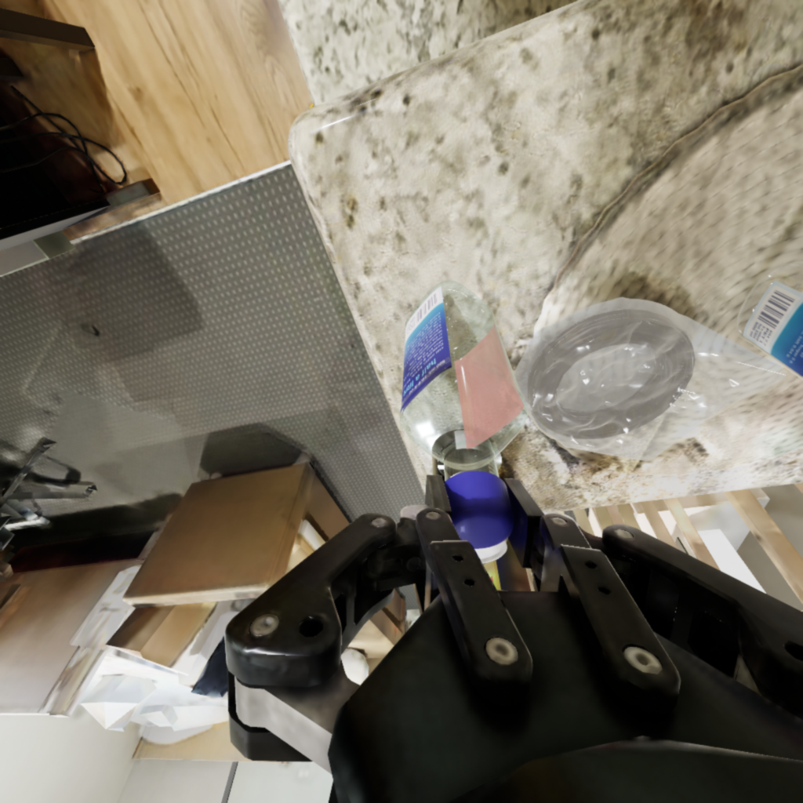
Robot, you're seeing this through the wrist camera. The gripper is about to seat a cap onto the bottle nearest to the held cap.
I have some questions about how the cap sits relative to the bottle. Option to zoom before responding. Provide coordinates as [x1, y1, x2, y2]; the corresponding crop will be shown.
[420, 440, 540, 560]
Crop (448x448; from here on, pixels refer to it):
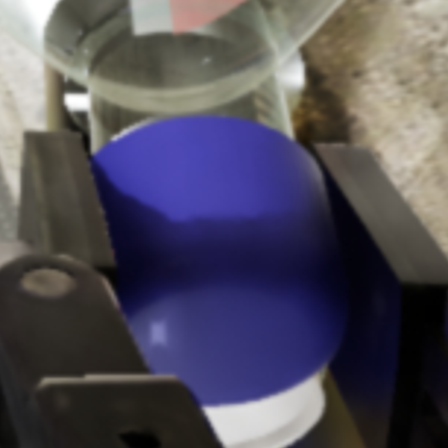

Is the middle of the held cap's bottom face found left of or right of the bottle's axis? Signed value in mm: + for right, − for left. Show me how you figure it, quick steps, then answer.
Leading end at [195, 201], bottle at [196, 173]
Gap along the axis ≈ 3.7 mm
Pushed straight on, it lands at [191, 176]
Its miss has a component of 4.9 px left
Scale that way ≈ 8.09 px/mm
Offset = 4.9 / 8.09 = 0.6 mm
=> -0.6

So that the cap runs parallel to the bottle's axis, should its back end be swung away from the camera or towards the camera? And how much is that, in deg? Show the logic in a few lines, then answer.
Leading end at [195, 201]
20 mm back along its center line: [218, 345]
If it were straight, that would be at [216, 352]
The difference has a component of 6.3 px towards the camera
At about 4.72 px/mm, that's 6.3 / 4.72 = 1.3 mm
Its back end leans asin(1.3 / 20) = 4° that way, so its leading end points away from the camera
=> 4° away

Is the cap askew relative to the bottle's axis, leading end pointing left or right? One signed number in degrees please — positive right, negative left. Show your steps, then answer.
Leading end at [195, 201]
20 mm back along its center line: [218, 345]
If it were straight, that would be at [216, 352]
The difference has a component of 2.6 px right
At about 9.13 px/mm, that's 2.6 / 9.13 = 0.3 mm
Its back end leans asin(0.3 / 20) = 1° that way, so its leading end points left
=> -1

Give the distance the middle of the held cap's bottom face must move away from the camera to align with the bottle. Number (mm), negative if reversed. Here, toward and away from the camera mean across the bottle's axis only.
-0.4

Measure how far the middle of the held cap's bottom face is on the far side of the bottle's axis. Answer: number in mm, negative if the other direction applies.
0.4
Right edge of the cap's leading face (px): [324, 187]
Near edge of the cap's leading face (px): [182, 114]
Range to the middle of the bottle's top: 17.2 cm
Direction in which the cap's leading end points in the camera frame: [0.04, -0.59, 0.81]
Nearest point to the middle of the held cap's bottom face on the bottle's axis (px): [199, 198]
